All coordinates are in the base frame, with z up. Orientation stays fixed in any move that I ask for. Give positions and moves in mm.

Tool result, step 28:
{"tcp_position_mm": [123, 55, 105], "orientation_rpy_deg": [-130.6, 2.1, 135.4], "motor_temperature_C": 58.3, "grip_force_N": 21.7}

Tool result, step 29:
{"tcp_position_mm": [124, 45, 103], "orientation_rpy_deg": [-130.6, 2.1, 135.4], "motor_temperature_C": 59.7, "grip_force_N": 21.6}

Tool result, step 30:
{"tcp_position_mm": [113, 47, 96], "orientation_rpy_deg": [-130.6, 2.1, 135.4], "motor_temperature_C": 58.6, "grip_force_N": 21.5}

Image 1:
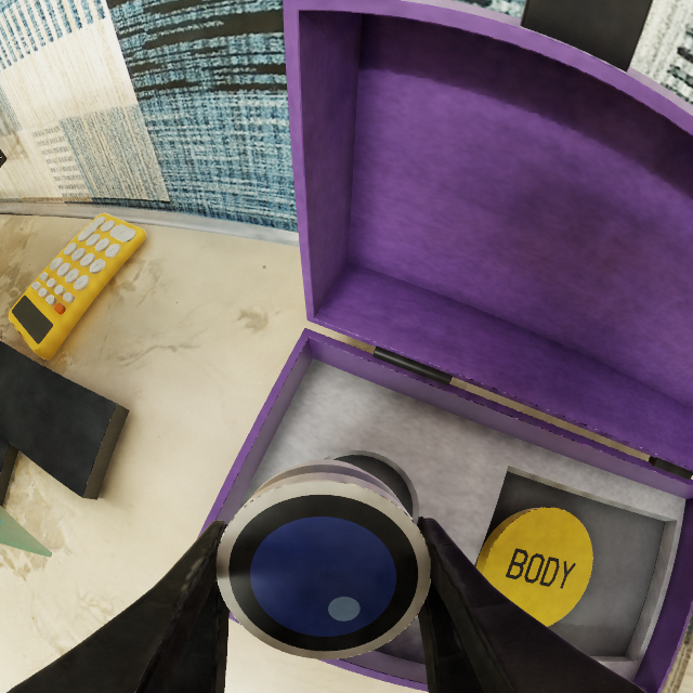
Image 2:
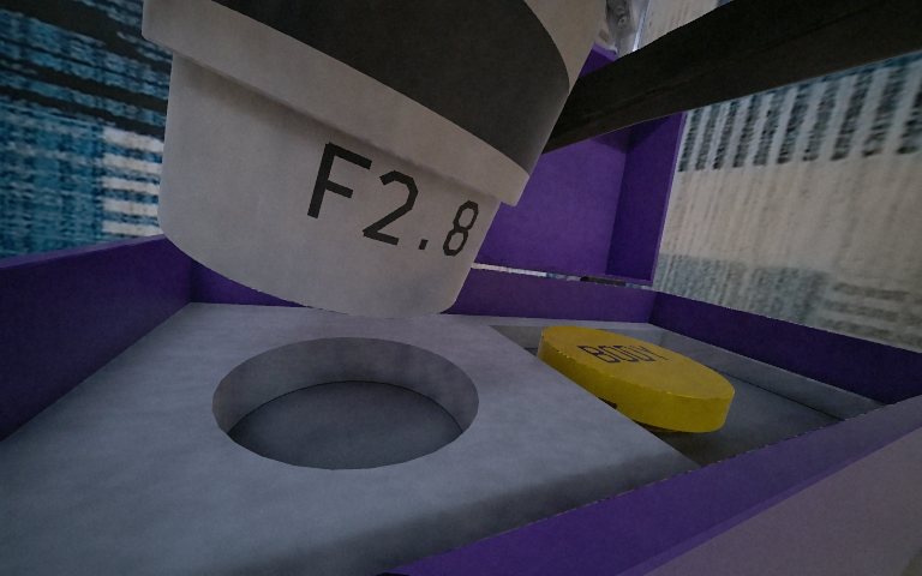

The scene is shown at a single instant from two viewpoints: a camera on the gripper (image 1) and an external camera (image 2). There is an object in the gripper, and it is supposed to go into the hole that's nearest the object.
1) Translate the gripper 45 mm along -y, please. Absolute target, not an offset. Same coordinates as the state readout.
[113, 2, 96]

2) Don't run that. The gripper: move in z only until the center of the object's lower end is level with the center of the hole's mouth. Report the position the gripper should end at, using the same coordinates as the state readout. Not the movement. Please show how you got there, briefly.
Now at [113, 47, 96]
Move by [0, 0, -32]
x: 113 + 0 = 113
y: 47 + 0 = 47
z: 96 - 32 = 64
=> [113, 47, 64]

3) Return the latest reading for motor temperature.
58.6 C

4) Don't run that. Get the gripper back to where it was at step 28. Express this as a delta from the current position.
[10, 8, 9]
